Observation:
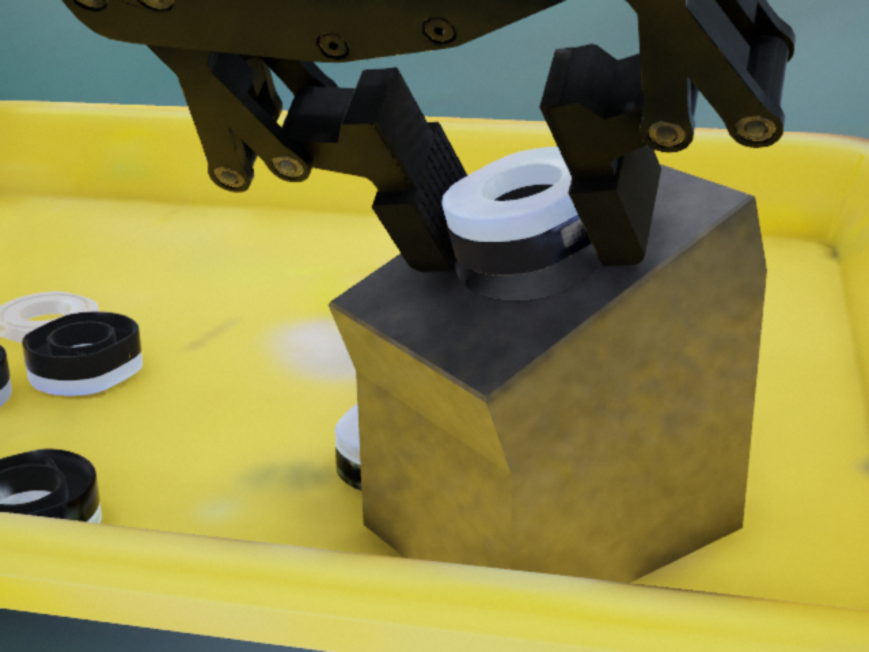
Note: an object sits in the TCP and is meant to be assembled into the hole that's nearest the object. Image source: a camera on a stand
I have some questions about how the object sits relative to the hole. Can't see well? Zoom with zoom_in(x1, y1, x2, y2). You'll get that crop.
zoom_in(390, 140, 730, 480)
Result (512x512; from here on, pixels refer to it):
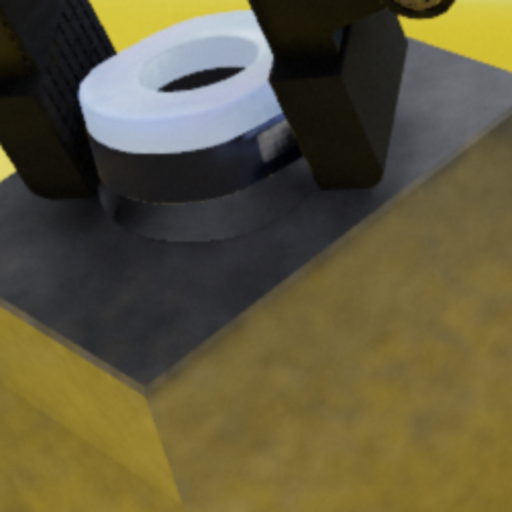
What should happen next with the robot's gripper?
Swing the object's rear end 2° left and 8° toward the camera, pivoting on its leading end. Shift the object 2.0 mm away from the camera. Then guide it straight in.
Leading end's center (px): (217, 143)
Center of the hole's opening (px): (227, 157)
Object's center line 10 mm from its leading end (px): (197, 62)
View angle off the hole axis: 57°
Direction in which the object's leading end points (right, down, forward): [0.26, 0.85, 0.47]
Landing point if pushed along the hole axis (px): (224, 168)
